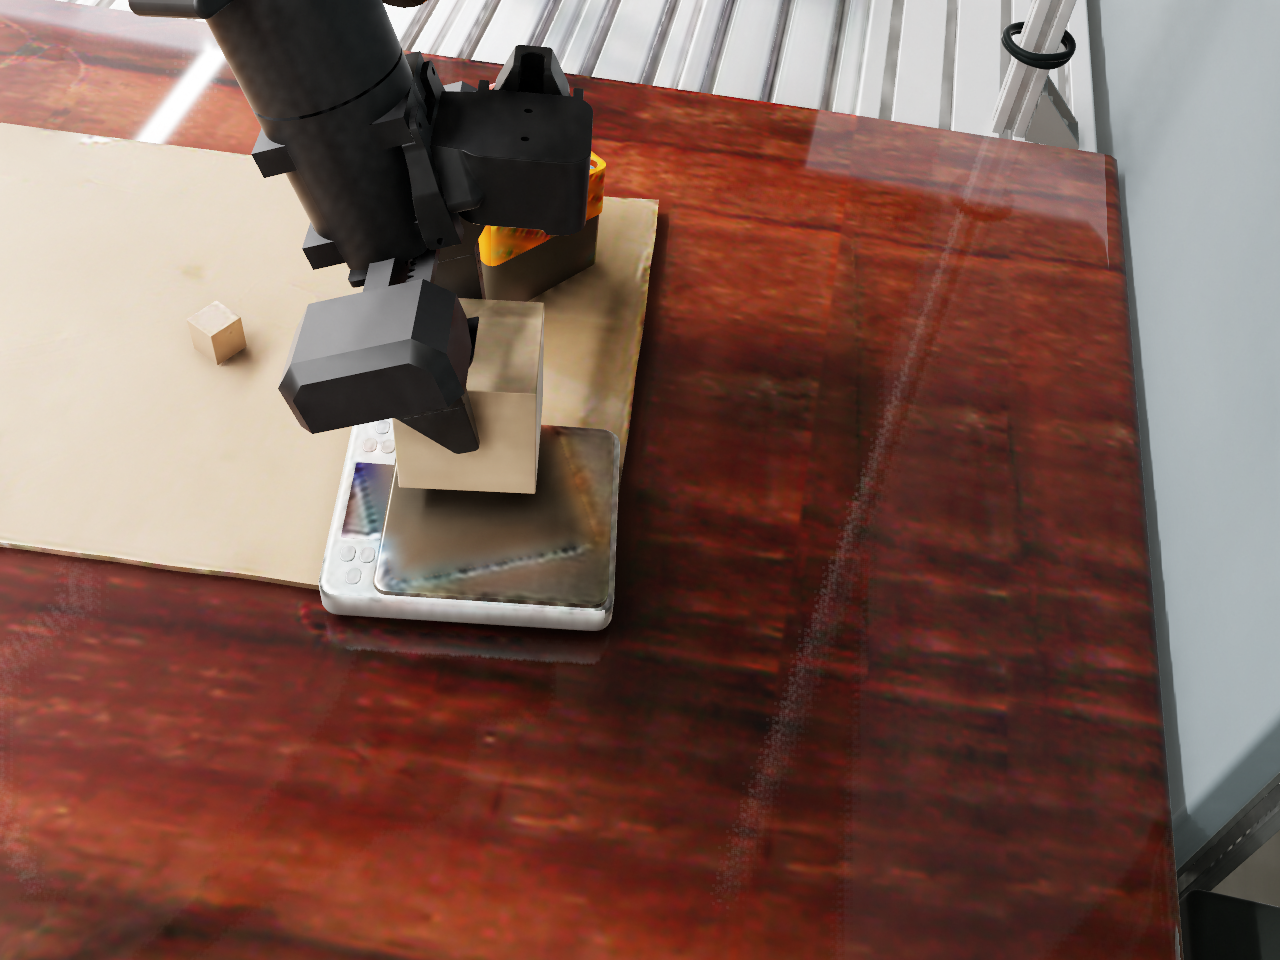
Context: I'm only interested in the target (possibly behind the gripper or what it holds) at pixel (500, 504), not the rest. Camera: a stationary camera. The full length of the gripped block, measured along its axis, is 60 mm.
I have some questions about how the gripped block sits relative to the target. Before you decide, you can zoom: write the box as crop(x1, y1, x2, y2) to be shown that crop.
crop(200, 230, 770, 800)
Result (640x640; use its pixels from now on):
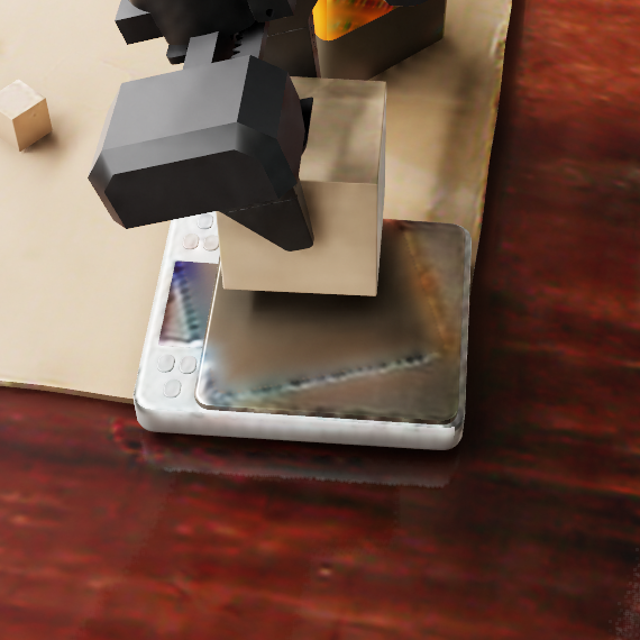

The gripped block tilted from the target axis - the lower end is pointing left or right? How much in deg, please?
1 degree right

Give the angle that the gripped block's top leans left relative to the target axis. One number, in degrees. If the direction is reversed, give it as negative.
1

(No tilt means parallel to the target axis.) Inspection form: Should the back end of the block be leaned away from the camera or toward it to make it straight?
The back end should be leaned 4° toward the camera.

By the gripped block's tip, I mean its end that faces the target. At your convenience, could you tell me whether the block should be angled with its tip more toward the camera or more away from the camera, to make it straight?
Away

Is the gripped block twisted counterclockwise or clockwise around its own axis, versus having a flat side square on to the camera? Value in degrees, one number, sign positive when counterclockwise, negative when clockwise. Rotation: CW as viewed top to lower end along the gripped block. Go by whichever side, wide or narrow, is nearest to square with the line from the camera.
-7

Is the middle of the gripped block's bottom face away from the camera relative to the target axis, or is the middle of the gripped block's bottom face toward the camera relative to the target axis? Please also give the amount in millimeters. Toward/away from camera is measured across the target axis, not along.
27 mm away

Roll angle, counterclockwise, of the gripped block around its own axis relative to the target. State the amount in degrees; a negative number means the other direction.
1
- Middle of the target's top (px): (337, 307)
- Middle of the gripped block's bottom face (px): (307, 239)
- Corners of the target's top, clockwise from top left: (227, 205), (466, 222), (458, 421), (190, 404)
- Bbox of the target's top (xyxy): [190, 205, 466, 421]
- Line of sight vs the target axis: 38 degrees
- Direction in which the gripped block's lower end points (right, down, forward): [-0.07, 0.69, 0.72]
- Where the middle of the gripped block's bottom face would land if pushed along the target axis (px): (307, 256)
